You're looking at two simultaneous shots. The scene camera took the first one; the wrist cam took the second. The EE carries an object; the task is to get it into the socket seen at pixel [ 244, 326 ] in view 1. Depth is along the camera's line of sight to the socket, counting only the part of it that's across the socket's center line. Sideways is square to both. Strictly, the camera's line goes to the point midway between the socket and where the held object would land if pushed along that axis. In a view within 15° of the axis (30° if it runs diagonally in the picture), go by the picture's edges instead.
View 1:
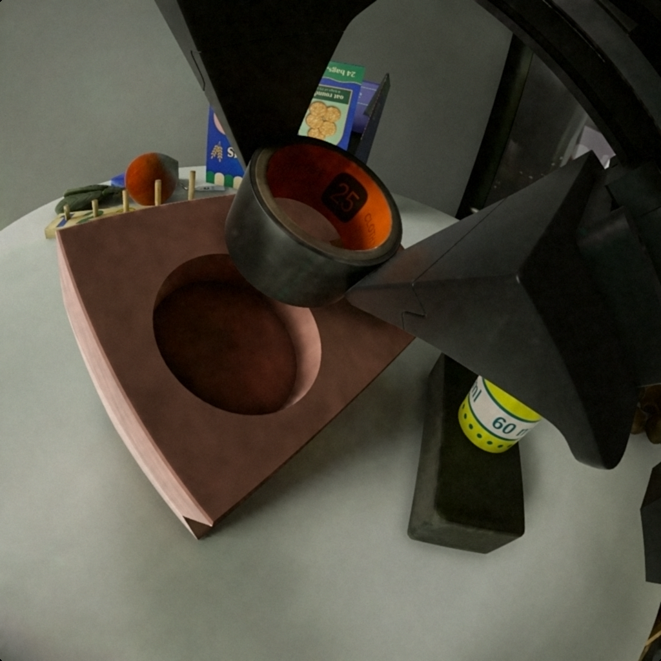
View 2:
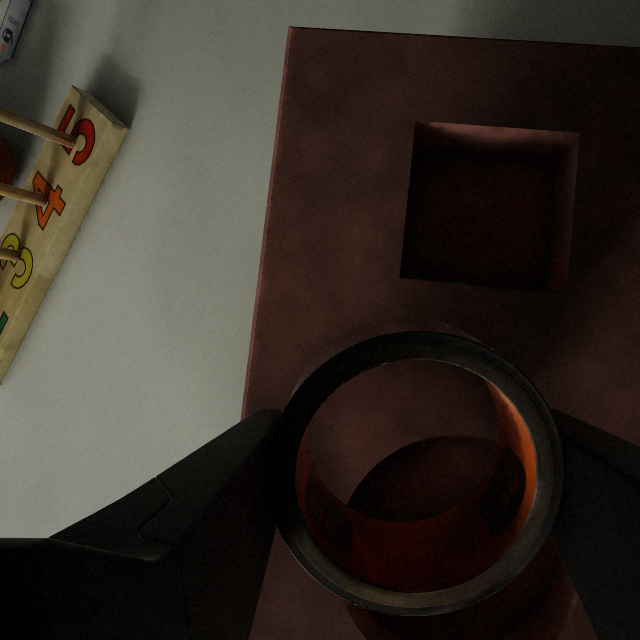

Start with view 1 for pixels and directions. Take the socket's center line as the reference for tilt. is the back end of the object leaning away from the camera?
no
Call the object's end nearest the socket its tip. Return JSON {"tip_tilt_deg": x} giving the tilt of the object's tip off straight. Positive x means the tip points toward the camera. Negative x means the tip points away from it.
{"tip_tilt_deg": -11}
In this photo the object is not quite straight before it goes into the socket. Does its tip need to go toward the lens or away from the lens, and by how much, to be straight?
Toward the lens, 11°
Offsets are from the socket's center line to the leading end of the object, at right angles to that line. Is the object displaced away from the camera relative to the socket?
Yes
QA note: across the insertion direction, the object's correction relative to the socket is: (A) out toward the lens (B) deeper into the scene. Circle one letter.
A
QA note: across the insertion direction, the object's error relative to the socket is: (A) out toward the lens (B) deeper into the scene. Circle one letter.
B
